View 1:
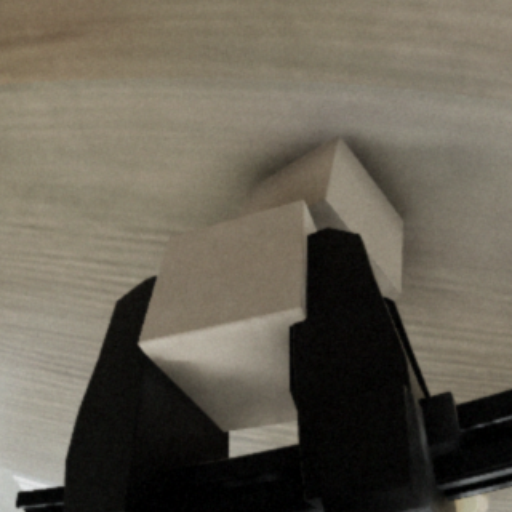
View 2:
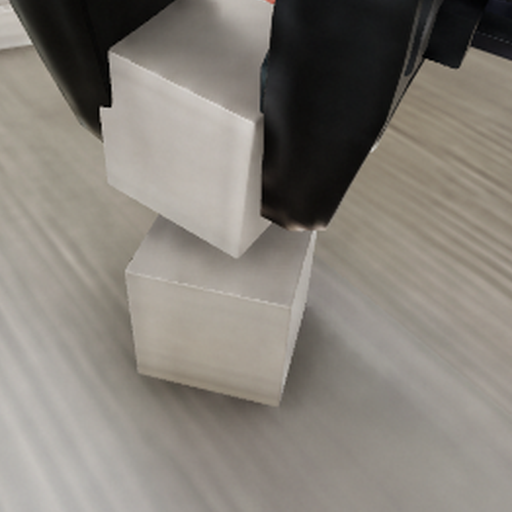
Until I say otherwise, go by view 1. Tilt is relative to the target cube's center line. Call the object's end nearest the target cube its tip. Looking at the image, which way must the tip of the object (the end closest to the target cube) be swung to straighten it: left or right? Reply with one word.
right
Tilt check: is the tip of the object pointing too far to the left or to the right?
left
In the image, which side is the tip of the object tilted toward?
Left
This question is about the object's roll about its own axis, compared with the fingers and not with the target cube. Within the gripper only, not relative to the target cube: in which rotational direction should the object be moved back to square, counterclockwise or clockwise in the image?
Counterclockwise
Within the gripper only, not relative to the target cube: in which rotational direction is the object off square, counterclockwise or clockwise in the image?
Clockwise
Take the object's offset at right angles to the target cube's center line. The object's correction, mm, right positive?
10 mm
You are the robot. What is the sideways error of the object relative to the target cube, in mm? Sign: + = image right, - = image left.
-10 mm
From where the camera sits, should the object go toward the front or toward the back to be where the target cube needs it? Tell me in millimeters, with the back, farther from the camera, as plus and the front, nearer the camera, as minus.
+2 mm
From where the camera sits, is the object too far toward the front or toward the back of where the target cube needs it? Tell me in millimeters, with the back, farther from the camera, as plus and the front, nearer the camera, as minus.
-2 mm
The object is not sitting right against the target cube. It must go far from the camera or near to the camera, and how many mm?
Far from the camera, by 2 mm.
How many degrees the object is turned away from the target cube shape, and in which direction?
19° clockwise
